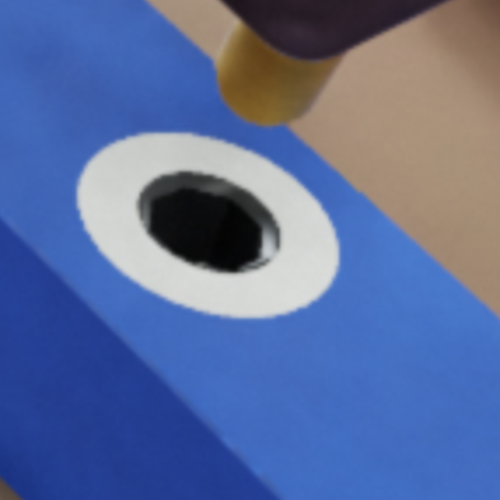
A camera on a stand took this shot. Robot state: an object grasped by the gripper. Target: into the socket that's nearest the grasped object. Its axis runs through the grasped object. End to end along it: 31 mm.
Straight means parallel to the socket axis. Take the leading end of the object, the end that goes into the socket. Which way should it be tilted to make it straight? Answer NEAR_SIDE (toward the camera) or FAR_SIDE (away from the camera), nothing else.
NEAR_SIDE
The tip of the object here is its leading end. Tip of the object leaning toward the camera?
No
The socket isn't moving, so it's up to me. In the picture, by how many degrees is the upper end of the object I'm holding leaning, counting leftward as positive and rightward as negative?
-7°
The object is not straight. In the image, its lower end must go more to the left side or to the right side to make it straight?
right
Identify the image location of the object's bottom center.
(256, 94)
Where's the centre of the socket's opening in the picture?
(210, 221)
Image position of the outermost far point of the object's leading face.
(270, 61)
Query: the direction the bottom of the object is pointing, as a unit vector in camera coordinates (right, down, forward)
[-0.33, 0.54, 0.77]
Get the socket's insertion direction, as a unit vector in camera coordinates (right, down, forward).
[-0.26, 0.71, 0.65]
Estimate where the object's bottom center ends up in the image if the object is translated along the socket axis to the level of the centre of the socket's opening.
(208, 218)
